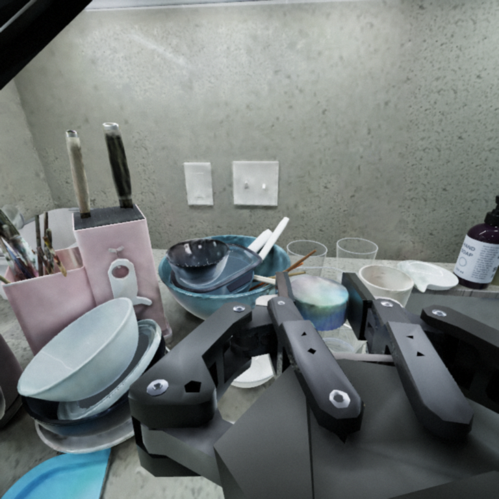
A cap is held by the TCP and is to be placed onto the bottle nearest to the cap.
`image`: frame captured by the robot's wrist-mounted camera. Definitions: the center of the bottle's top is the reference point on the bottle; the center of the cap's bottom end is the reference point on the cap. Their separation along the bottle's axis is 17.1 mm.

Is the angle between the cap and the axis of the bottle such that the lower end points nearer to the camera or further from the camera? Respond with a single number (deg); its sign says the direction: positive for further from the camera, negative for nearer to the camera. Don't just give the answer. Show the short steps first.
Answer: If it were straight, the cap would be seen about 53° from end-on
It's seen about 56° from end-on
Its tail end leans 56 - 53 = 3° further from the camera, so its lower end points nearer to the camera
Answer: -3
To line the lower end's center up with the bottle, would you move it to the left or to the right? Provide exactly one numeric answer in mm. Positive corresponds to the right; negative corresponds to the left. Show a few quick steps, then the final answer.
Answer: Lower end at (316, 312), bottle at (338, 336)
Gap along the axis ≈ 17.1 mm
Pushed straight on, it lands at (313, 335)
Its miss has a component of 24.9 px to the left
Scale that way ≈ 1.75 px/mm
Offset = 24.9 / 1.75 = 14.2 mm
Answer: +14.2
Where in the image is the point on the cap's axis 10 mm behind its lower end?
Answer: (317, 297)
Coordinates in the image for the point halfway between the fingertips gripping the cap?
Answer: (313, 286)
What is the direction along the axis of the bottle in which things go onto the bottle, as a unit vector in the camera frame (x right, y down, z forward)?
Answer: [0.01, 0.90, 0.43]
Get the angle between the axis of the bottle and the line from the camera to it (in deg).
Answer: 49
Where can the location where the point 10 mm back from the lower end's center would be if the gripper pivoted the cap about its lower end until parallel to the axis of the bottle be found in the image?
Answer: (317, 298)
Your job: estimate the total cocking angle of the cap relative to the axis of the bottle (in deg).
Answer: 3
